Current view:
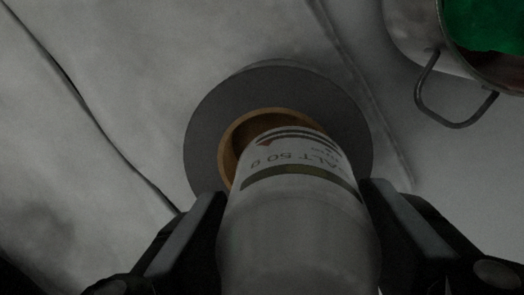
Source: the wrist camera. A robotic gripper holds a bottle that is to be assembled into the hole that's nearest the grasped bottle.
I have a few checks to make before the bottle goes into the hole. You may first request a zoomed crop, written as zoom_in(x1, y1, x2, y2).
zoom_in(160, 15, 440, 295)
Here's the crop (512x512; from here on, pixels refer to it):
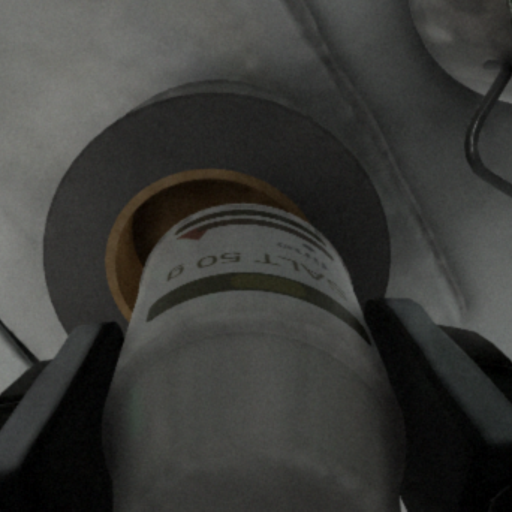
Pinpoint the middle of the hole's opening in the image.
(213, 271)
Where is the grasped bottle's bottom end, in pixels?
(244, 301)
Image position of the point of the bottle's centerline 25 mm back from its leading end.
(247, 357)
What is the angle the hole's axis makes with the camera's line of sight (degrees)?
23
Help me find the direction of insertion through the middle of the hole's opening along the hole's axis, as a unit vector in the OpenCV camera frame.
[0.06, -0.34, 0.94]
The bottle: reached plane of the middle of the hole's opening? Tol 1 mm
no
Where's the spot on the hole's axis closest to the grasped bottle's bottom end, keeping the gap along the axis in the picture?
(211, 309)
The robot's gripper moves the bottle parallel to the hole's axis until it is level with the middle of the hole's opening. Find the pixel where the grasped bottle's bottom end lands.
(242, 264)
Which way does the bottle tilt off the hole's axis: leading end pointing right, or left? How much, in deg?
1 deg right
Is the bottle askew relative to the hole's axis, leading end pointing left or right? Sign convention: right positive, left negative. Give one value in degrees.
1
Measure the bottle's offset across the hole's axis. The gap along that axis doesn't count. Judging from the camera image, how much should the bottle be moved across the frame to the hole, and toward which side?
7.4 mm toward the left
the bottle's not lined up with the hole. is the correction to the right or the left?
to the left
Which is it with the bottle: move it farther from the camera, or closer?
Move it farther from the camera, 2.0 mm.
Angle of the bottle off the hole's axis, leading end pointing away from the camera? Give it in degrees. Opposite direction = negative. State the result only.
4
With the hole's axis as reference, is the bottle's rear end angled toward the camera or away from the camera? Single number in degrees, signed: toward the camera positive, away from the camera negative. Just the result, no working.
4
